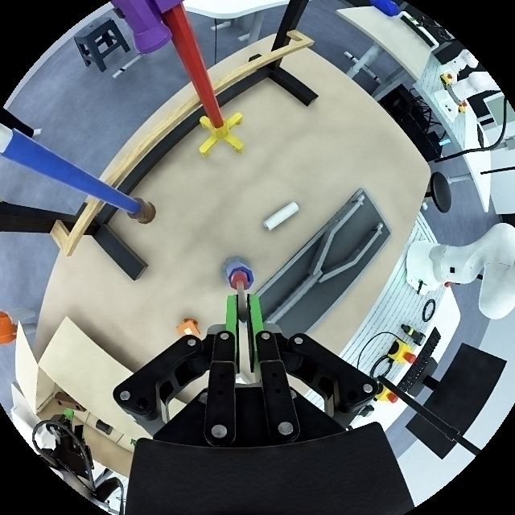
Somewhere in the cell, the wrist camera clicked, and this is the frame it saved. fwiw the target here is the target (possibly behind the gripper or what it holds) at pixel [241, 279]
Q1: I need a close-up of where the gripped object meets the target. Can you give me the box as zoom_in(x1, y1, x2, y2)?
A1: zoom_in(200, 220, 300, 320)
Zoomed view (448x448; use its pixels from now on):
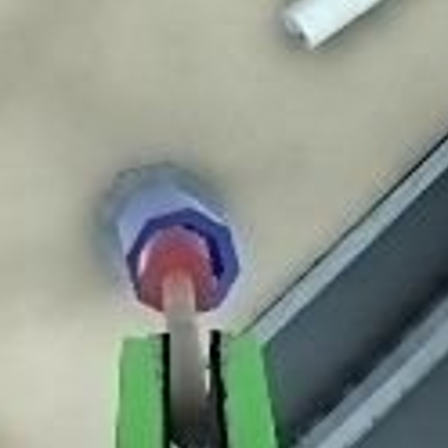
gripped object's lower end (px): (175, 259)
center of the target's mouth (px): (183, 264)
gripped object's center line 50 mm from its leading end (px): (181, 323)
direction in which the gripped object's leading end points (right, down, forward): [-0.11, -0.18, 0.98]
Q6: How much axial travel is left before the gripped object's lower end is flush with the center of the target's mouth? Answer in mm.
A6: Hard to tell when looking along the axis: about 0 to 19 mm. A side view would help.
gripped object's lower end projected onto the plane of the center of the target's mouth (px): (173, 256)
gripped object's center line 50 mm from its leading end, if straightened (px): (197, 297)
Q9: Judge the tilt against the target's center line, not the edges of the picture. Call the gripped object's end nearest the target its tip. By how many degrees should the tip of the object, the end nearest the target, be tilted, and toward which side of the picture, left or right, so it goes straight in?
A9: 4° to the left
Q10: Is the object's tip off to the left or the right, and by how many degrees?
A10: The right, 4°
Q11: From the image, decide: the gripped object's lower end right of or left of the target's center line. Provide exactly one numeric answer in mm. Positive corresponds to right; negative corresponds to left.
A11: -2.7
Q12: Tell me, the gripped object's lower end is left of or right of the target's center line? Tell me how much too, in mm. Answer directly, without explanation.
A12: left, 2.7 mm
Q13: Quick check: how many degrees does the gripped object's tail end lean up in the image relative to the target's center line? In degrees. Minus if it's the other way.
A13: -7
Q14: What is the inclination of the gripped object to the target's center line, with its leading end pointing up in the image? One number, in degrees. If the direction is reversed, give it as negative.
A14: 7
